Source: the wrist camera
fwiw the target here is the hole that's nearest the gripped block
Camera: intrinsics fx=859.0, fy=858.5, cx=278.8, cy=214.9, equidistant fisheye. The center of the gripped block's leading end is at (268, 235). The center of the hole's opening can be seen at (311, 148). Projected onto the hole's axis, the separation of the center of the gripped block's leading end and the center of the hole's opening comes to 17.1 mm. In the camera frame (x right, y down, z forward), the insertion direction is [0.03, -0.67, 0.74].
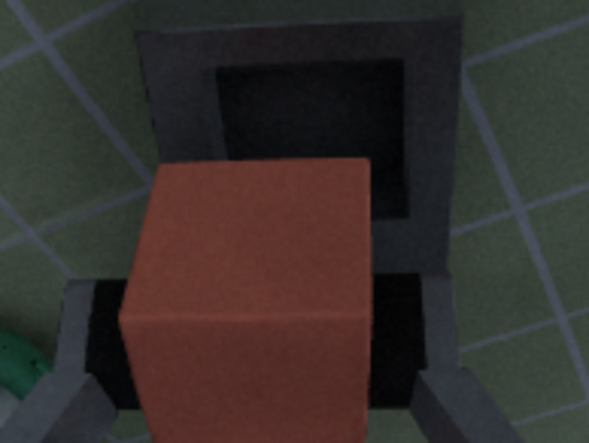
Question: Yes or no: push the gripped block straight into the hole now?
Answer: No. Shift the gripped block 7.4 mm right and 6.3 mm to the near side. Then slide it straight in.

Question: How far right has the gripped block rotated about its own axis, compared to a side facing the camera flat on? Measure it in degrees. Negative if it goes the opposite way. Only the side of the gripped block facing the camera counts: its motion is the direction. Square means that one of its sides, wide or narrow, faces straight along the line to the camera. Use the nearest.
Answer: -6
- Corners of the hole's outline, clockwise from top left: (199, 67), (413, 57), (409, 219), (224, 226)
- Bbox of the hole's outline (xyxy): [199, 57, 413, 226]
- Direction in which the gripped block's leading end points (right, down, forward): [0.04, -0.69, 0.72]
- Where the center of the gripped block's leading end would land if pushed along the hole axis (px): (271, 173)
